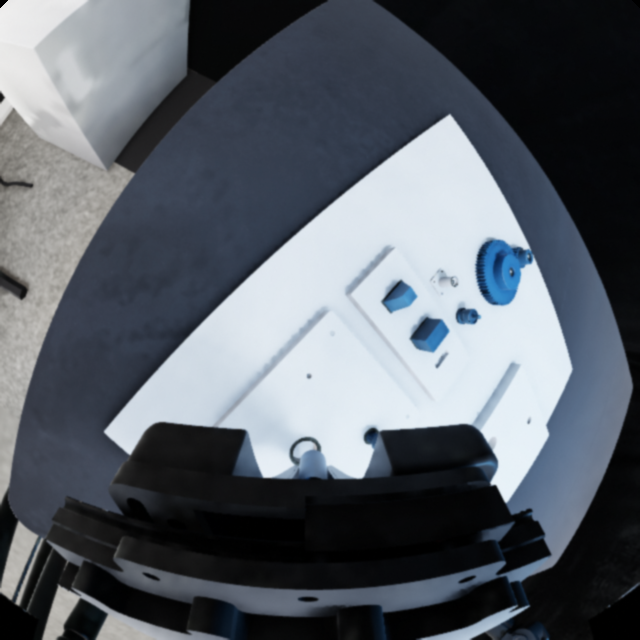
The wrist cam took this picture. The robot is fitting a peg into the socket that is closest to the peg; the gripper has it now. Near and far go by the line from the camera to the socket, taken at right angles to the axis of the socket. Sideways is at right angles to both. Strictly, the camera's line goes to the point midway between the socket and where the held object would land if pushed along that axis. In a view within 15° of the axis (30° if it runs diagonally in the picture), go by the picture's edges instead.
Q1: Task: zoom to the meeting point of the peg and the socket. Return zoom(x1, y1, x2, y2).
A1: zoom(270, 400, 370, 500)
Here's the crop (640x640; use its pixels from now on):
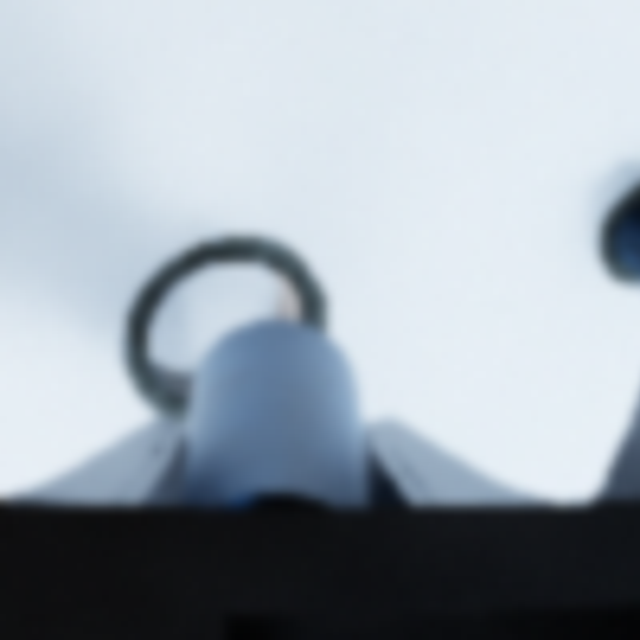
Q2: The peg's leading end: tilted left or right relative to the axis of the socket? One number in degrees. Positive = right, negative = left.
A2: 10
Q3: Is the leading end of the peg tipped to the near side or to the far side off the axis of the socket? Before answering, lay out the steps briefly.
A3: Leading end at (275, 394)
30 mm back along its center line: (275, 501)
If it were straight, that would be at (398, 552)
The difference has a component of 95.0 px to the near side
At about 9.18 px/mm, that's 95.0 / 9.18 = 10.3 mm
Its tail end leans asin(10.3 / 30) = 20° that way, so its leading end points to the far side
So: Far side
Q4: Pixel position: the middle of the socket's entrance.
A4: (226, 335)
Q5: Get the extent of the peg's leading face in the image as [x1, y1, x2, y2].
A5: [192, 317, 358, 469]
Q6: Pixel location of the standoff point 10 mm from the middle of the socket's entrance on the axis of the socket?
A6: (259, 379)
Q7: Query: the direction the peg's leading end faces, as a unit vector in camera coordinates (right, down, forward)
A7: [-0.02, 0.15, 0.99]
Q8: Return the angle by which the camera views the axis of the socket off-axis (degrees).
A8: 33°
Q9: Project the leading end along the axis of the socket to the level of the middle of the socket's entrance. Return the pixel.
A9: (228, 332)
